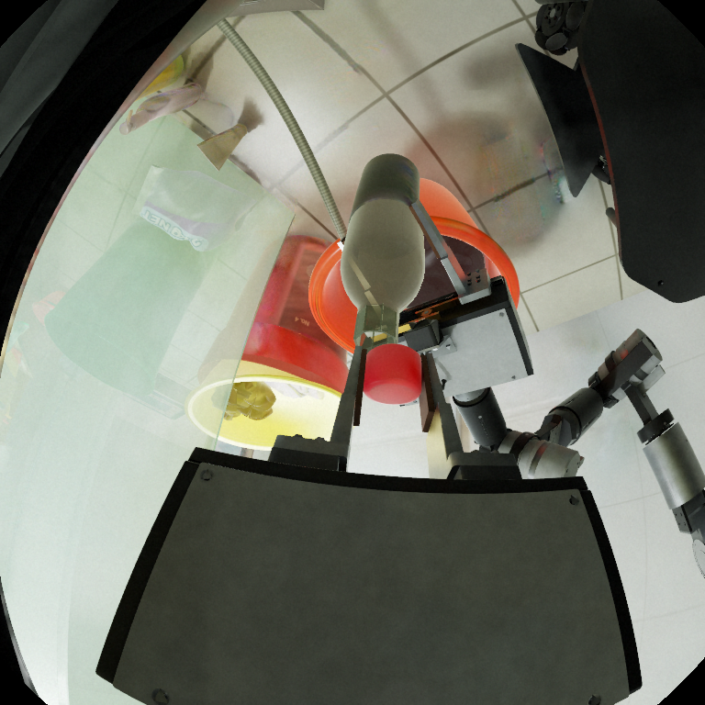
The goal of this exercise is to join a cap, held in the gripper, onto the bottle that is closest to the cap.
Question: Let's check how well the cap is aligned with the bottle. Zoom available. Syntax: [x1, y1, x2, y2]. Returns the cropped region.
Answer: [310, 290, 460, 440]
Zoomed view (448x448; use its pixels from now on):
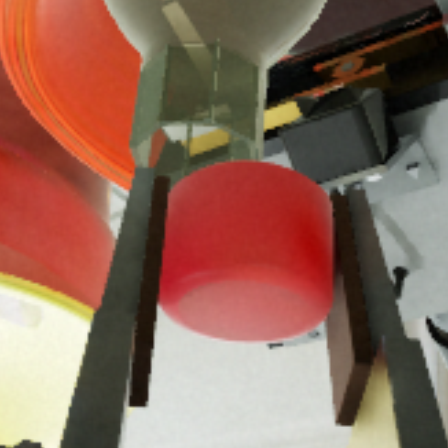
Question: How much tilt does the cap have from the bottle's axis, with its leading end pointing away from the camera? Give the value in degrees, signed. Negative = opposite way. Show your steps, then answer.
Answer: If it were straight, the cap would be seen about 56° from end-on
It's seen about 57° from end-on
Its back end leans 57 - 56 = 1° away from the camera, so its leading end points towards the camera
Answer: -1
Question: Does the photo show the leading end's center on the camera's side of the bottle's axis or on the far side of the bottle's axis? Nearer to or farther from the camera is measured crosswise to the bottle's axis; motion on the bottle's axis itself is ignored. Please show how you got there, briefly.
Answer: Leading end at (249, 203), bottle at (195, 160)
Gap along the axis ≈ 7.6 mm
Pushed straight on, it lands at (251, 170)
Its miss has a component of 6.3 px away from the camera
Scale that way ≈ 3.08 px/mm
Offset = 6.3 / 3.08 = 2.0 mm
Answer: far side
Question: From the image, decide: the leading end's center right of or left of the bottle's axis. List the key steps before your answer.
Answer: Leading end at (249, 203), bottle at (195, 160)
Gap along the axis ≈ 7.6 mm
Pushed straight on, it lands at (251, 170)
Its miss has a component of 56.1 px right
Scale that way ≈ 5.21 px/mm
Offset = 56.1 / 5.21 = 10.8 mm
Answer: right
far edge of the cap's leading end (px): (244, 244)
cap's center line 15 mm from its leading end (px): (246, 272)
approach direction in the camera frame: [0.11, -0.82, 0.56]
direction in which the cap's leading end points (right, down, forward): [0.11, -0.83, 0.55]
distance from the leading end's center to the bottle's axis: 10.9 mm
